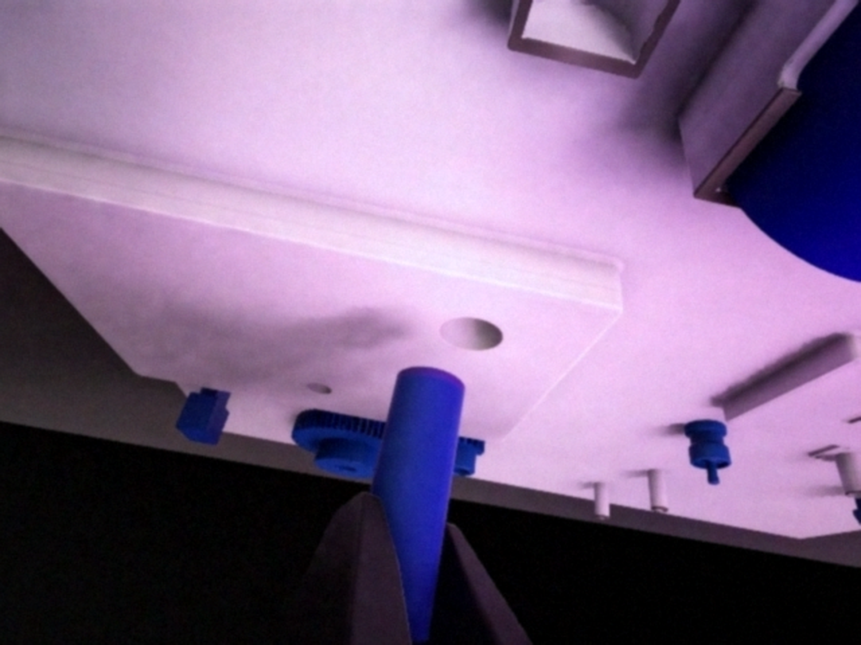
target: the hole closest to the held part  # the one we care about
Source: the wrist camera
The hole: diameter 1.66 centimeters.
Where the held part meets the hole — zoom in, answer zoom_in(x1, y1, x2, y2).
zoom_in(270, 180, 730, 640)
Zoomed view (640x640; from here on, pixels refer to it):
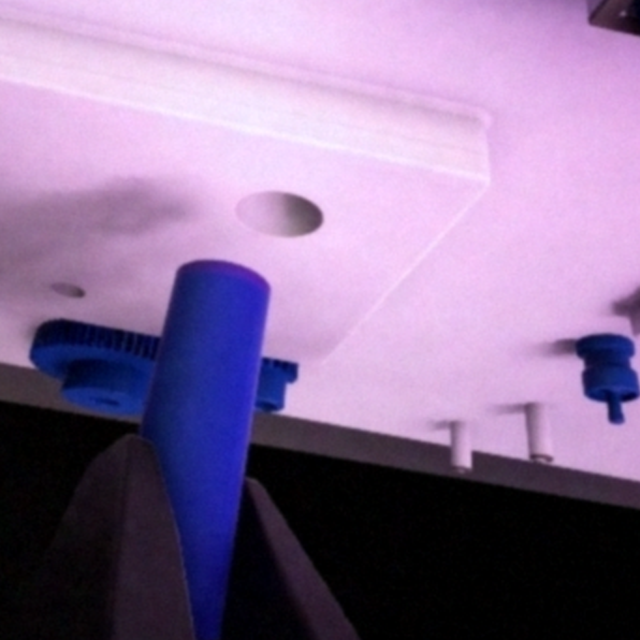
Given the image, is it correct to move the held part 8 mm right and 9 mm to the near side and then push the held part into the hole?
Not yet. That move goes the wrong way. Move the held part 8 mm right and 9 mm to the far side. Then guide it straight in.
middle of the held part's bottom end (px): (223, 280)
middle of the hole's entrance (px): (278, 216)
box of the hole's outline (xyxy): [234, 192, 322, 238]
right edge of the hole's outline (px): (322, 222)
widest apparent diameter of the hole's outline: 88 px
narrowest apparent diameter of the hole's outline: 45 px
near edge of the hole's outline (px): (283, 192)
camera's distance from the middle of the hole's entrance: 12.7 cm
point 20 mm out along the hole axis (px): (267, 313)
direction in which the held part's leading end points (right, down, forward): [0.18, -0.84, 0.52]
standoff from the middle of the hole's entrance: 19 mm
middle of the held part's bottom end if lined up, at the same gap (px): (267, 308)
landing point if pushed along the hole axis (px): (238, 185)
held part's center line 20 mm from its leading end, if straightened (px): (204, 401)
